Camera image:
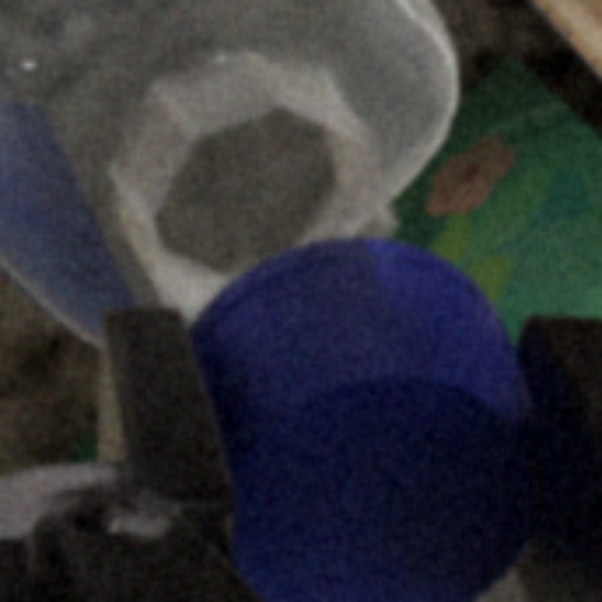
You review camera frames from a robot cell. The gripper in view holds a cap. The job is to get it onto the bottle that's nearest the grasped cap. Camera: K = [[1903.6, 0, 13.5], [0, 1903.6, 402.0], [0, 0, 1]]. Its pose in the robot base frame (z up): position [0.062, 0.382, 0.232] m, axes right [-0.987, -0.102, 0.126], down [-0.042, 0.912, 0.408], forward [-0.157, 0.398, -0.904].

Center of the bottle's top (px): (268, 222)
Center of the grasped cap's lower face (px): (337, 392)
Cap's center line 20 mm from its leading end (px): (378, 502)
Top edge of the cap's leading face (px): (352, 230)
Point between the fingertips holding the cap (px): (342, 416)
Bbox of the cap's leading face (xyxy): [165, 233, 511, 538]
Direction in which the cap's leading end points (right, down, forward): [-0.02, -0.46, 0.89]
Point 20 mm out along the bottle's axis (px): (324, 296)
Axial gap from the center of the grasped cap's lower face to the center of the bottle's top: 17.7 mm
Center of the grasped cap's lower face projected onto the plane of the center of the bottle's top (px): (288, 320)
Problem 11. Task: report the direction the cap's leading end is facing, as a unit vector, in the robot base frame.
[-0.10, -0.06, -0.99]
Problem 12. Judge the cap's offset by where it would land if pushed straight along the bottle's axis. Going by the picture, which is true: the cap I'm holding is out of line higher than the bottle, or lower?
lower
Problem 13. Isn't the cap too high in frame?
No
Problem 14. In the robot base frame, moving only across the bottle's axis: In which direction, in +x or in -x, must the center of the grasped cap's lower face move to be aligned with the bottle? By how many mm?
+x, 3.6 mm
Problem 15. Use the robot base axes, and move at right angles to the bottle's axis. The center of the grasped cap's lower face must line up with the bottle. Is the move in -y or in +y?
-y
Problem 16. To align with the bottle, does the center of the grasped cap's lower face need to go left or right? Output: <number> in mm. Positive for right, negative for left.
-2.6
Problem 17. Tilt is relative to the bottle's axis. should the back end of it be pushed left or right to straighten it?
right
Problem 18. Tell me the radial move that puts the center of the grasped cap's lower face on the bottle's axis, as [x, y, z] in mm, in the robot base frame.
[3.6, -10.1, 0.0]
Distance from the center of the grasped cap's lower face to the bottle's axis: 10.7 mm
